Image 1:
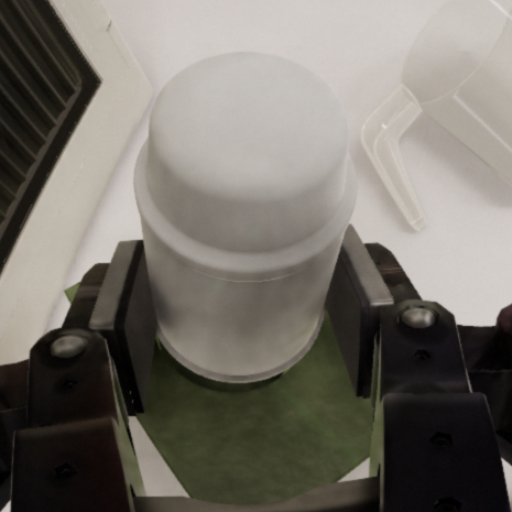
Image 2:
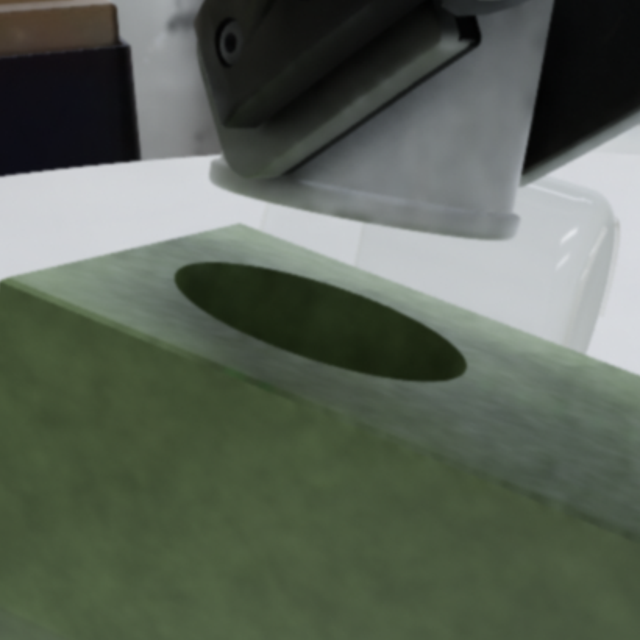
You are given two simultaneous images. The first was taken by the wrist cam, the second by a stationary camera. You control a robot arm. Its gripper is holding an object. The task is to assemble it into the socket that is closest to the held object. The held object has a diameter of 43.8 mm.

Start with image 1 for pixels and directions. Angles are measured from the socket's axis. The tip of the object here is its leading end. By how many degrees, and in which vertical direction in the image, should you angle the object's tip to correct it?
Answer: 8° up

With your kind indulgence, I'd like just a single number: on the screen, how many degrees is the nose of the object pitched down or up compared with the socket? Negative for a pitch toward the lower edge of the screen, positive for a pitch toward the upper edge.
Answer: -8°

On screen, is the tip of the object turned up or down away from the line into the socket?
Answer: down

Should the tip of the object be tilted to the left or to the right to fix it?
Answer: The tip should be tilted to the left.
